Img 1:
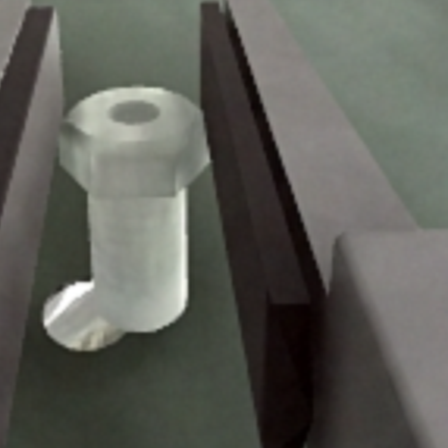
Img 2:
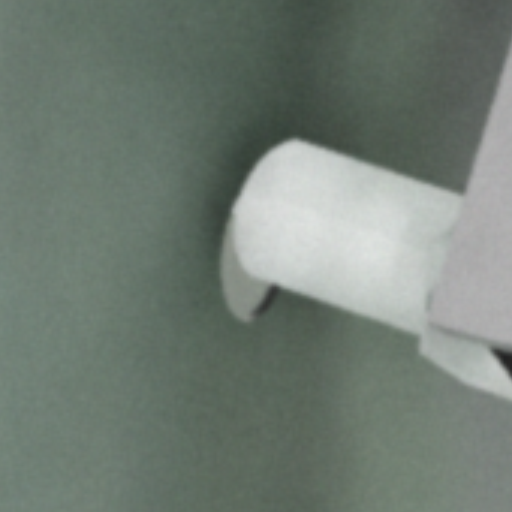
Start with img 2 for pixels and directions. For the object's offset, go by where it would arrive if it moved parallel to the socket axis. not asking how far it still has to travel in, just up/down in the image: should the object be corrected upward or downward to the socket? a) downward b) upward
a
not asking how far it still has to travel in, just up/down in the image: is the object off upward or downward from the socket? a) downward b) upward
b
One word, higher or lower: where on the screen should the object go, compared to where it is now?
lower
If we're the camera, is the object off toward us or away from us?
toward us
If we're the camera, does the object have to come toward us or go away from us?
away from us
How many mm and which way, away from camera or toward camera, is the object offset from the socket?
6 mm toward the camera.
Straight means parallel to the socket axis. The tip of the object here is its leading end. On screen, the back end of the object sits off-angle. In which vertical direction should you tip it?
Up
